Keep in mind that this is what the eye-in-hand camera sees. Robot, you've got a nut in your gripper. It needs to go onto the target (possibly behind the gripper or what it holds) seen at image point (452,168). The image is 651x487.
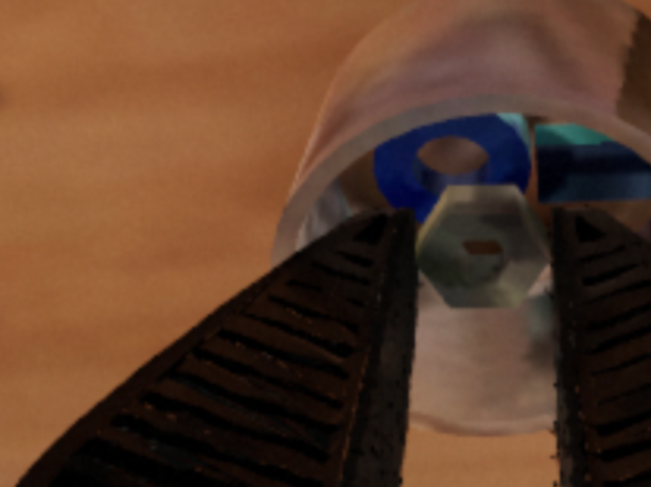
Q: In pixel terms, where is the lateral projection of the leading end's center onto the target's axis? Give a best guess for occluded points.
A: [450, 212]

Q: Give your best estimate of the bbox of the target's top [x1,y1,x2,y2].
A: [373, 104, 531, 229]

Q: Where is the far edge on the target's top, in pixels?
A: [451, 230]

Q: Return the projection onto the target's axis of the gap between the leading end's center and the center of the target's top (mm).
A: 7.0 mm

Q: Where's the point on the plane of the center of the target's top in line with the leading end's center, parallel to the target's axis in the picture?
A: [484, 188]

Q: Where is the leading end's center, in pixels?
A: [483, 232]

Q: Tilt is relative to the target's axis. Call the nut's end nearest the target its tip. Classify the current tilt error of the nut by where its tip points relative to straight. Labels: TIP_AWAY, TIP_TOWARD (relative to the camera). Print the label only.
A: TIP_AWAY

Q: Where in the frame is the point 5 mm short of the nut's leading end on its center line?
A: [481, 262]

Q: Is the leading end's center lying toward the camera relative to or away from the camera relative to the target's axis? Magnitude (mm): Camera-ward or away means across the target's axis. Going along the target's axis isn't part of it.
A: away, 2.4 mm

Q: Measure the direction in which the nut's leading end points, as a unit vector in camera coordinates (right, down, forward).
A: [0.04, -0.58, 0.81]
